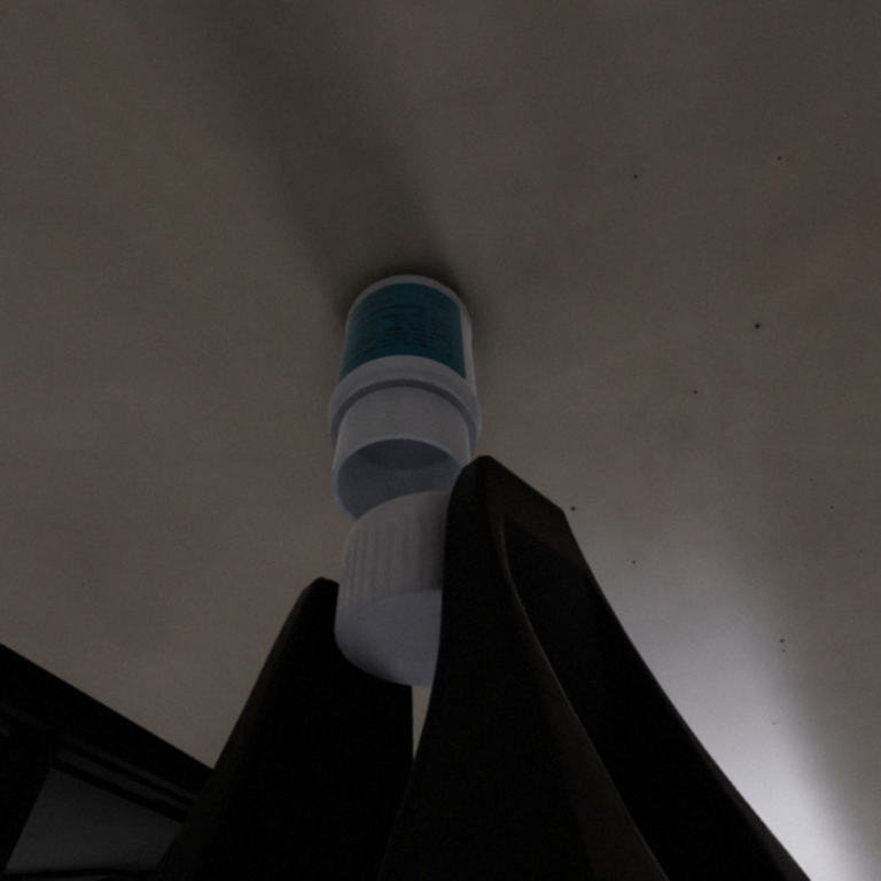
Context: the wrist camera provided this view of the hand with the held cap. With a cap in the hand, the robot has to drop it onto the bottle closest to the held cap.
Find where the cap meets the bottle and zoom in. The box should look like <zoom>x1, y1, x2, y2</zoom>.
<zoom>250, 270, 660, 680</zoom>
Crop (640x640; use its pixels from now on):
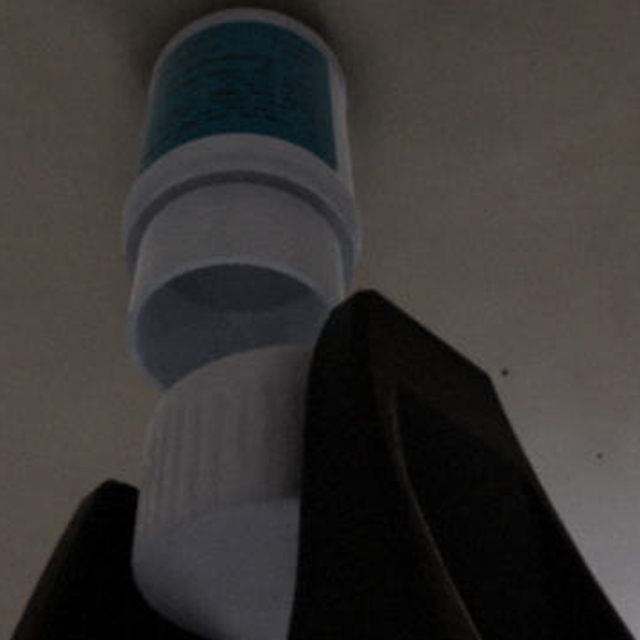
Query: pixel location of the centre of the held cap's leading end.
(298, 441)
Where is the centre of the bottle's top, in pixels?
(236, 341)
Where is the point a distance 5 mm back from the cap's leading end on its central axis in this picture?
(299, 477)
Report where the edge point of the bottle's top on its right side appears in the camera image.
(348, 342)
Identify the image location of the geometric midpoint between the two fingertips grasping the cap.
(283, 450)
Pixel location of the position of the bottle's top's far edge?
(237, 415)
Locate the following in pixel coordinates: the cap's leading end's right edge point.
(448, 443)
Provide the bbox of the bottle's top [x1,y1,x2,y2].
[125, 256, 347, 414]
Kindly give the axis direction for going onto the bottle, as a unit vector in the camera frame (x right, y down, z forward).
[-0.02, -0.65, 0.76]
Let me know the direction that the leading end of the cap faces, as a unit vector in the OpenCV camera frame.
[-0.01, -0.70, 0.72]
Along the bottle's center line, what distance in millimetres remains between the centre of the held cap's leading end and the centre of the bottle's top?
21 mm
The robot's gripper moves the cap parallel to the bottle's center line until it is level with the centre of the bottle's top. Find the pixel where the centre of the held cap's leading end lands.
(296, 319)
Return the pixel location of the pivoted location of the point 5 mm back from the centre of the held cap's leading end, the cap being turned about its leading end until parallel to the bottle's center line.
(299, 475)
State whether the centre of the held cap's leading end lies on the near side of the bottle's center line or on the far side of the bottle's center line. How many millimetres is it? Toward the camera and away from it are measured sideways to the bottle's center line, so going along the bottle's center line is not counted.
4 mm to the near side
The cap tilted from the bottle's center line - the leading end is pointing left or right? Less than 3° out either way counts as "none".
none
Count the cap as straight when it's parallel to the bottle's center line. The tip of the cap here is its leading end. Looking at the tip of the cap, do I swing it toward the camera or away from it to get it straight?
Away
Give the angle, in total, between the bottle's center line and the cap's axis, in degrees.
4
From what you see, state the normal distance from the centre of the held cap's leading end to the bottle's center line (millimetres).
9
